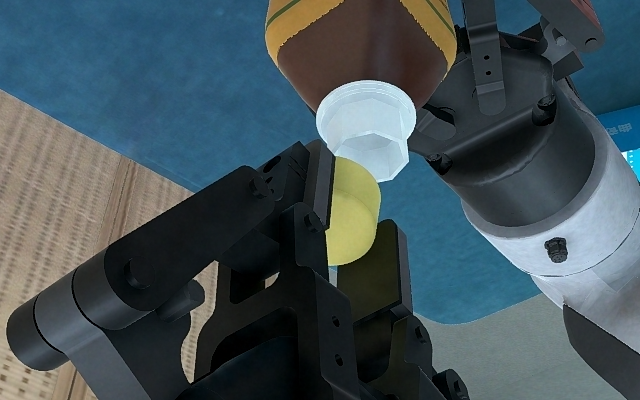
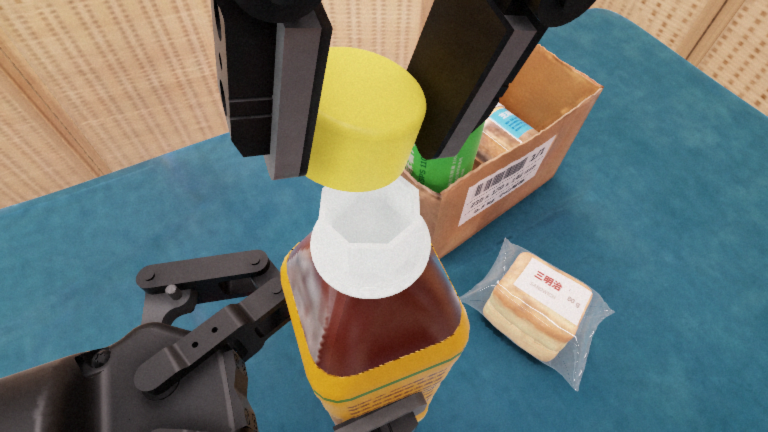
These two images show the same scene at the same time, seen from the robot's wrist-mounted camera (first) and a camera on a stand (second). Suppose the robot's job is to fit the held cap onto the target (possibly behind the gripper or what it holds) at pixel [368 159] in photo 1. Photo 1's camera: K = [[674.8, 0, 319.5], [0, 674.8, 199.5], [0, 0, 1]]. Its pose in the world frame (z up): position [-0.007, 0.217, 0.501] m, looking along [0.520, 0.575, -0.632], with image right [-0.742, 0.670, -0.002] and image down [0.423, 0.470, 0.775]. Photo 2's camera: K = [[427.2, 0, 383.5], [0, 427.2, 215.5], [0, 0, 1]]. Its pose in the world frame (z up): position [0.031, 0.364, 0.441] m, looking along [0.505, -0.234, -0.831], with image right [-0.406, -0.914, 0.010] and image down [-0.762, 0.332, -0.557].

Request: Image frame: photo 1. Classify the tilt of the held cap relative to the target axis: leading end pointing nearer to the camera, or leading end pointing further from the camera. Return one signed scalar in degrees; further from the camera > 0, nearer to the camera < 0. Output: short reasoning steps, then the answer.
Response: If it were straight, the held cap would be seen about 50° from end-on
It's seen about 39° from end-on
Its tail end leans 50 - 39 = 11° nearer to the camera, so its leading end points further from the camera
Answer: +11
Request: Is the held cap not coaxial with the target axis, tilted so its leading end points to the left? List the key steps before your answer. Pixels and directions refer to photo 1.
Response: Leading end at (332, 195)
10 mm back along its center line: (327, 215)
If it were straight, that would be at (332, 219)
The difference has a component of 4.3 px to the left
At about 3.25 px/mm, that's 4.3 / 3.25 = 1.3 mm
Its tail end leans asin(1.3 / 10) = 7° that way, so its leading end points to the right
Answer: no
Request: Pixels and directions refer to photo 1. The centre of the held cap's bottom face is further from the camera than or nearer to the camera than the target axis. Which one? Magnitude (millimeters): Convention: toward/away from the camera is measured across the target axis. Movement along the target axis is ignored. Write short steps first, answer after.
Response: Photo 1: leading end at (332, 195), target at (368, 159)
Photo 2: leading end at (346, 144), target at (369, 205)
Let g be the gap along the axis, d the offset away from photo 1's camera, and s the offset to the right in photo 1
s ≈ -11.7 mm
In photo 1 it looks 10.7 mm out along the axis: 0.74 g + 0.68 d + 0.03 s = 10.7
In photo 2 it looks -5.3 mm across the axis (right is positive): -0.96 d - 0.3 s = -5.3
Solving: g = 6.5 mm, d = 9.2 mm
Answer: further, 9.2 mm
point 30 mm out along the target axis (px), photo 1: (372, 236)
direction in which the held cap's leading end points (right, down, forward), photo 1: [0.15, -0.62, 0.77]
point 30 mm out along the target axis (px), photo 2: (367, 109)
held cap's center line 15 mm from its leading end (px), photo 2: (358, 94)
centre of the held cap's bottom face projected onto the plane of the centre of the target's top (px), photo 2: (347, 161)
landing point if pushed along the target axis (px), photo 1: (332, 179)
